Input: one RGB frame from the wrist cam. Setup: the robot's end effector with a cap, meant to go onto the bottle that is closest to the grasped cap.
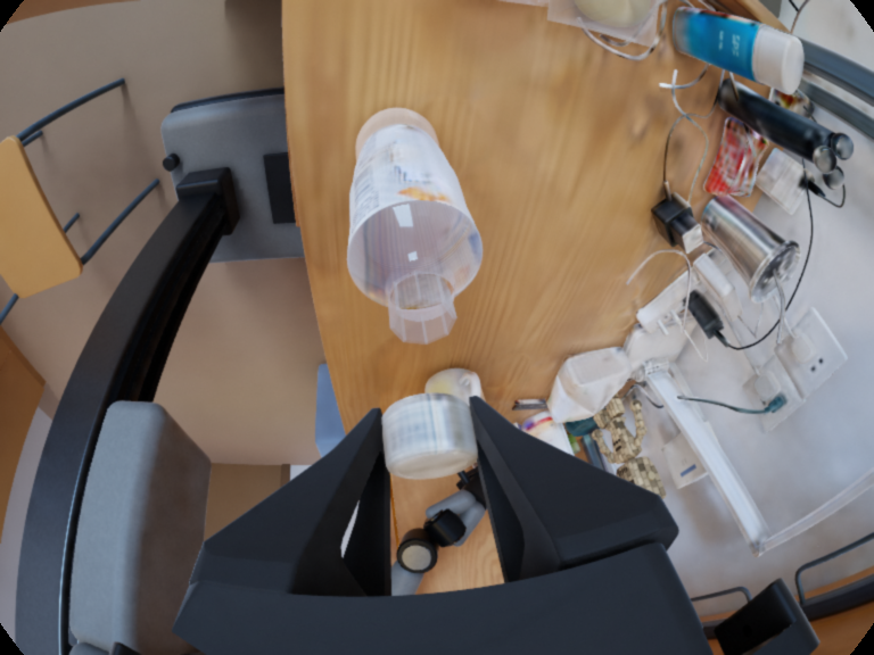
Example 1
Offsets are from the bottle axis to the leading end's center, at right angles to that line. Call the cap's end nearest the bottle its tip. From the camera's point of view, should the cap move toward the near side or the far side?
Toward the near side.
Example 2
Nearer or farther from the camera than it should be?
farther
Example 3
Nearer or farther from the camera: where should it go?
nearer
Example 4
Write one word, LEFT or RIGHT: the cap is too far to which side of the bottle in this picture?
LEFT
